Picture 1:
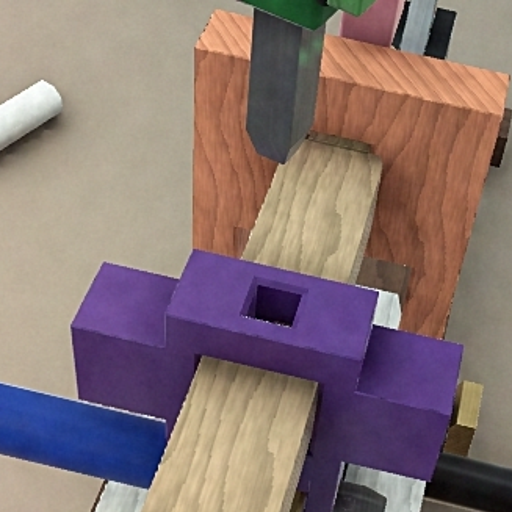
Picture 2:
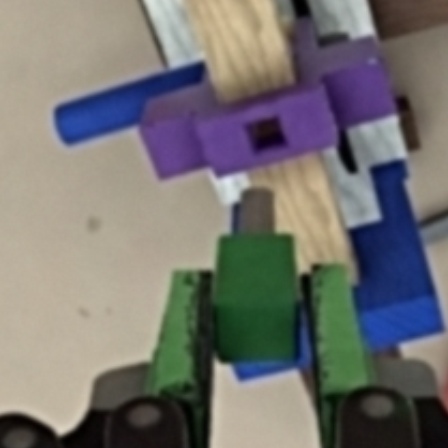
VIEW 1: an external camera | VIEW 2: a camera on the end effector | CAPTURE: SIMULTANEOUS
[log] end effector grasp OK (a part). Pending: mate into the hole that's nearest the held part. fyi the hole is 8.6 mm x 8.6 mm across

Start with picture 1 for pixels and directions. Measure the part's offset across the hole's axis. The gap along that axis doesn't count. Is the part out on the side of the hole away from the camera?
Yes
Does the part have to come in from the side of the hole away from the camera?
Yes
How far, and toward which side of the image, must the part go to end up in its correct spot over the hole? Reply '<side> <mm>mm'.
right 2mm
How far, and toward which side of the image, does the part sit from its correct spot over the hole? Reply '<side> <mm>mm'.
left 2mm
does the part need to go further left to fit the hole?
no
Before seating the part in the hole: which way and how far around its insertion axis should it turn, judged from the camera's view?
counterclockwise 16°
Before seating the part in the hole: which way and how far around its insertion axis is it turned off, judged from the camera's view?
clockwise 16°
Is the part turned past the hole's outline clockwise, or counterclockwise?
clockwise
